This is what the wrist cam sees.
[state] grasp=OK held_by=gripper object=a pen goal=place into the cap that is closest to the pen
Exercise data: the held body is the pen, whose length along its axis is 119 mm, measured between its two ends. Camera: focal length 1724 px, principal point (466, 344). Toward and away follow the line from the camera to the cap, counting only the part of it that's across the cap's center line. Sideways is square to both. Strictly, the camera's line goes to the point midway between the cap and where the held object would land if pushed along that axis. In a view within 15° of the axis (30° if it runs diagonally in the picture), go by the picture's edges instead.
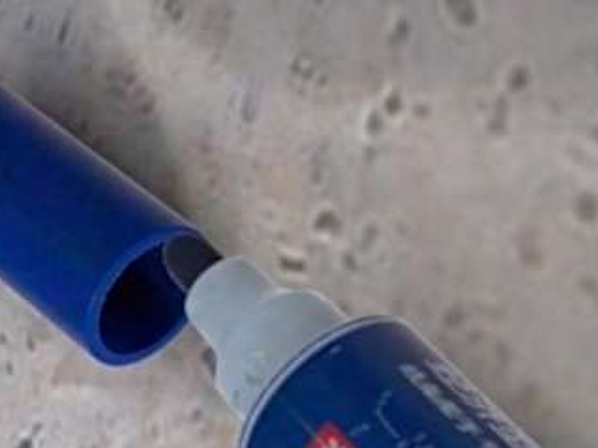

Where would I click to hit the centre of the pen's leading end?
(172, 240)

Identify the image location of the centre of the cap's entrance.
(151, 298)

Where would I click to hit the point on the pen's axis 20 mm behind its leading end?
(303, 376)

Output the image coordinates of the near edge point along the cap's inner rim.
(119, 274)

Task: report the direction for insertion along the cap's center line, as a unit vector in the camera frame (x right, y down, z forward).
[-0.73, -0.53, 0.43]

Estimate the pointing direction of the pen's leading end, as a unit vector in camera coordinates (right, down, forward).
[-0.63, -0.60, 0.50]

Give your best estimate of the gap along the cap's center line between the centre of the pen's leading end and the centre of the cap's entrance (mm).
3.8 mm

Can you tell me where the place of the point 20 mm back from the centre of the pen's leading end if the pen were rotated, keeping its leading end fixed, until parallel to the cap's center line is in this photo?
(329, 360)

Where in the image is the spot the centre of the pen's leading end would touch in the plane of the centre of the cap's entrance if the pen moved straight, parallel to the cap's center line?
(144, 219)

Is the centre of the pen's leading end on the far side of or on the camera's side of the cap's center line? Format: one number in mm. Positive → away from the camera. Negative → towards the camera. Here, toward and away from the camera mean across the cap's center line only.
-8.6

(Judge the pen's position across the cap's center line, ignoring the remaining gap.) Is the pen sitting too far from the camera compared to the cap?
No

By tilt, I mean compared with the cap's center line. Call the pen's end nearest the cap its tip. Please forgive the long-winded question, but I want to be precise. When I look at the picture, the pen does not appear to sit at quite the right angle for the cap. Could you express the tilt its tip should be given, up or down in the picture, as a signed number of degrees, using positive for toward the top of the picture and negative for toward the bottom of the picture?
-7°

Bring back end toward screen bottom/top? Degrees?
Toward screen top, 7°

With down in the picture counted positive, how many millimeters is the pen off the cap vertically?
-5.3 mm

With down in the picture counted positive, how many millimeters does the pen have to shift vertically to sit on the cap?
5.3 mm

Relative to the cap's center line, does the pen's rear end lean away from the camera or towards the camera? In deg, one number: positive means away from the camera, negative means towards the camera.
-4

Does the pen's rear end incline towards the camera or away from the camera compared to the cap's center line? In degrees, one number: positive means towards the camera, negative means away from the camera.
4
